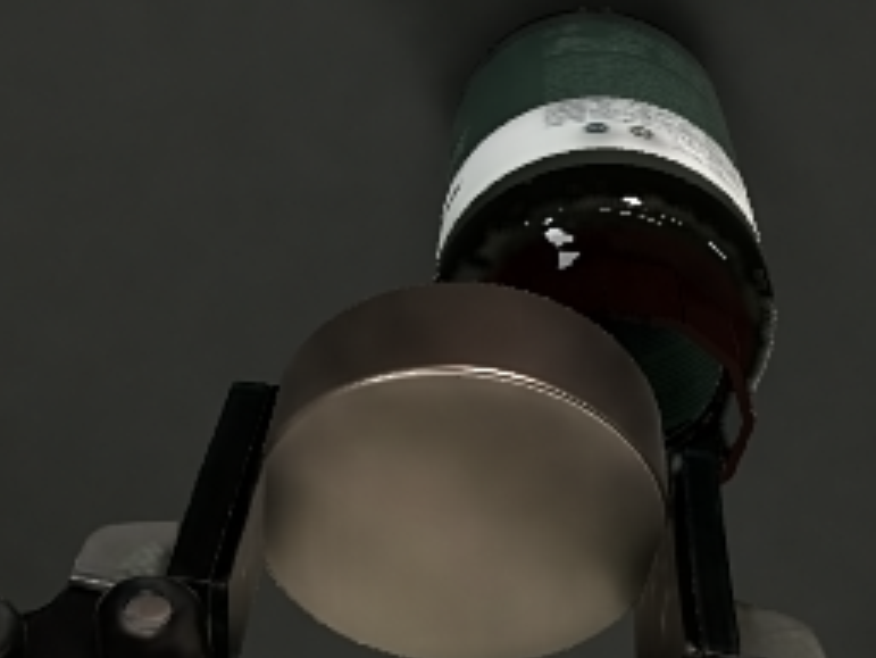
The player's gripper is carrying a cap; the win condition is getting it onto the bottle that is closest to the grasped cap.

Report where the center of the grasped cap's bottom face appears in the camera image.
(465, 443)

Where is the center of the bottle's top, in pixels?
(610, 428)

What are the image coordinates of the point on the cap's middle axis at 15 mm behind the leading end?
(458, 520)

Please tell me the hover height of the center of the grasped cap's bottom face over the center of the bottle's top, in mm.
26 mm

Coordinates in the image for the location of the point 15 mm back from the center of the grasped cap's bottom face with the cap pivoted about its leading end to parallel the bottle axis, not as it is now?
(459, 518)

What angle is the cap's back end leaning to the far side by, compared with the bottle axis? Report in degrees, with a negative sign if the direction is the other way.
0.9

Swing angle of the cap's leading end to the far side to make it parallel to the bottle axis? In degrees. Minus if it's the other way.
0.9

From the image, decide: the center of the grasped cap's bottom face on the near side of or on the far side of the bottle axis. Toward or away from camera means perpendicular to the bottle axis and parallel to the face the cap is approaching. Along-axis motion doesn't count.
near side

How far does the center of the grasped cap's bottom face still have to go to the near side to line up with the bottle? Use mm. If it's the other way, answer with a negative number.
-19
